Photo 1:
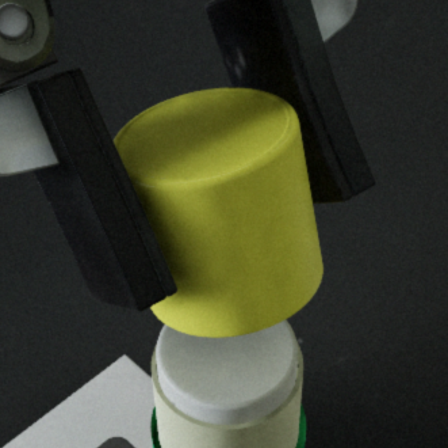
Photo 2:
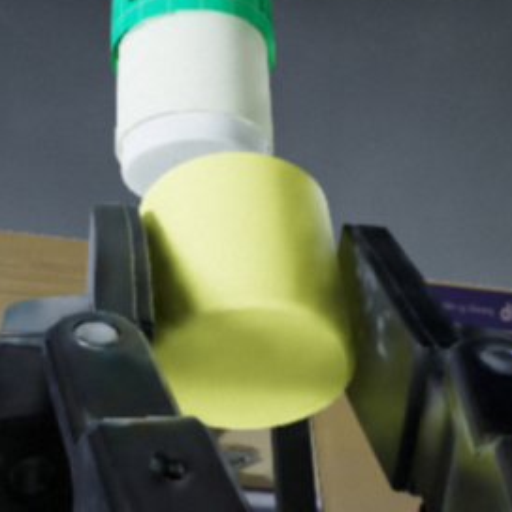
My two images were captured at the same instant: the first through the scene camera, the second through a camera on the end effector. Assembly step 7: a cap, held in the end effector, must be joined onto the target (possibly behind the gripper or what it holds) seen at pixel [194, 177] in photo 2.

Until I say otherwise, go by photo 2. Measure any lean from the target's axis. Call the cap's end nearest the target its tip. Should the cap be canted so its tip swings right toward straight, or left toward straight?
Right
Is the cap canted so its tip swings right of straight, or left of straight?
Left
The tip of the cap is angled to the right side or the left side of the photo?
It is angled to the left side.
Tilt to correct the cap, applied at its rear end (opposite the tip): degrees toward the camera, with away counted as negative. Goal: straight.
-16°
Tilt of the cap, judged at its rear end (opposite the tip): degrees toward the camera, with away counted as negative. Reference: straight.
16°
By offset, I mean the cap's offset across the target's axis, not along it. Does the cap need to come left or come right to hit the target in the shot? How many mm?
Left, 5.9 mm
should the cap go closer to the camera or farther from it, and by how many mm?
farther from the camera, 3.7 mm
